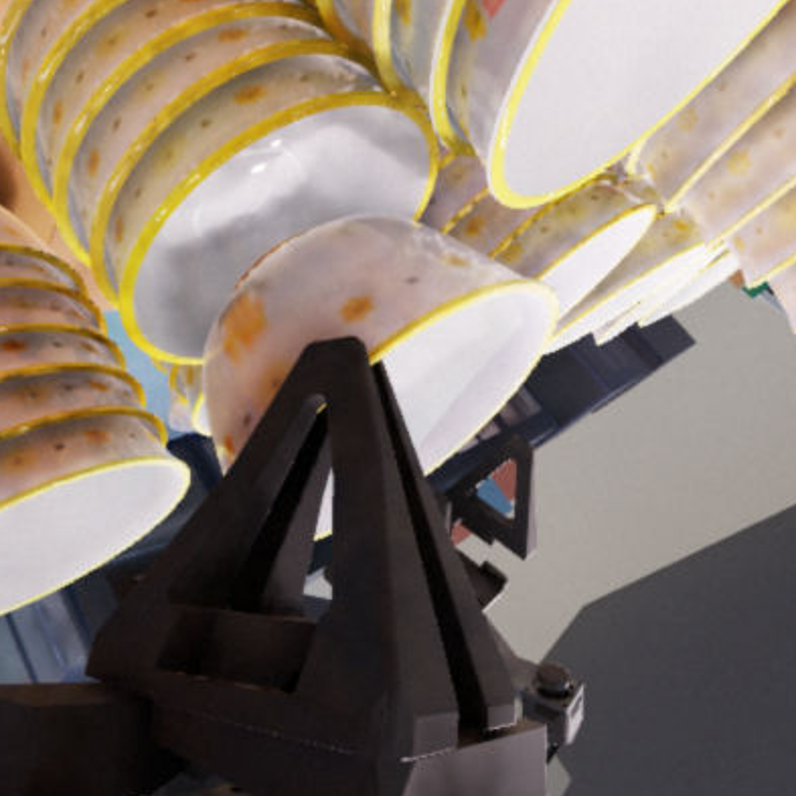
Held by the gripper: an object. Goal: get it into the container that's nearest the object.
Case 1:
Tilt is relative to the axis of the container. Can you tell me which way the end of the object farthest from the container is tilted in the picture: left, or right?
Right
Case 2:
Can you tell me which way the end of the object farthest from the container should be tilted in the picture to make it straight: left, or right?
Left
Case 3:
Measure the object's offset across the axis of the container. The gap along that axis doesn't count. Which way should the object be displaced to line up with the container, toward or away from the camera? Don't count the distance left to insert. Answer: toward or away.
toward
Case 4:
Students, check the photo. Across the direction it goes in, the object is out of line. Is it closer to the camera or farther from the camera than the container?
Farther
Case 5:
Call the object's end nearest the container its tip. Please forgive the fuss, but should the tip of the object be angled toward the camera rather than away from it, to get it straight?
Yes
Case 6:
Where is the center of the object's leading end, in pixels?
(298,294)
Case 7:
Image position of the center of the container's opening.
(294,251)
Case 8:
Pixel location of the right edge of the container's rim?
(431,154)
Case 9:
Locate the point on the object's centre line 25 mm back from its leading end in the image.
(337,342)
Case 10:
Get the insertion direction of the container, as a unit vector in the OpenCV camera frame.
[-0.54, -0.78, 0.30]
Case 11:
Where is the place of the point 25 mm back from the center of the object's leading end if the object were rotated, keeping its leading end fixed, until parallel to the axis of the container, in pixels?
(335,348)
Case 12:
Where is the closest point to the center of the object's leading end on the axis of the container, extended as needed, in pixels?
(304,265)
